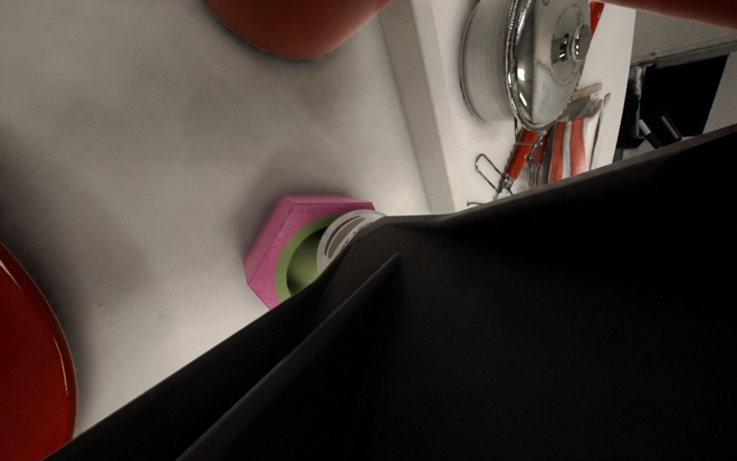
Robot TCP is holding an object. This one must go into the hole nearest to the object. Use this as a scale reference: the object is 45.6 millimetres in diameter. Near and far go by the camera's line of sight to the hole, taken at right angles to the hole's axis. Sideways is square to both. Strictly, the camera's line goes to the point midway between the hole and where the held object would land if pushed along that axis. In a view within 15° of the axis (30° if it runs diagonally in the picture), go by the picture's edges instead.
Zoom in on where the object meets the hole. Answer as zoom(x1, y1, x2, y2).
zoom(230, 130, 480, 380)
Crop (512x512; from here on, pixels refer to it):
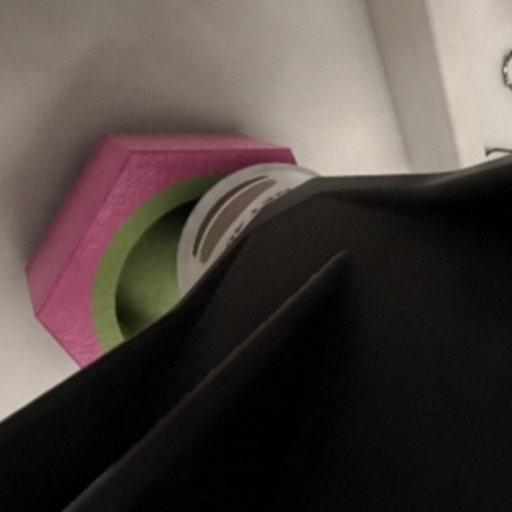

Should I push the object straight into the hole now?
Not yet. Swing the object's back end 14 degrees farther from the camera, pivoting on its leading end. Shift the object 14 mm down in the image and 2 mm closer to the camera. Then guide it straight in.

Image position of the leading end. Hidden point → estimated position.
[273, 258]

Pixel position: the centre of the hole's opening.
[213, 287]

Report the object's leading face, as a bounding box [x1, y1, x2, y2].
[176, 163, 357, 350]

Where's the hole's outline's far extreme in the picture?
[270, 330]

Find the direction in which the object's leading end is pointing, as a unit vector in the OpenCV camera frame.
[-0.35, -0.12, 0.93]

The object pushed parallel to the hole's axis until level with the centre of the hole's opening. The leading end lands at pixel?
[256, 246]
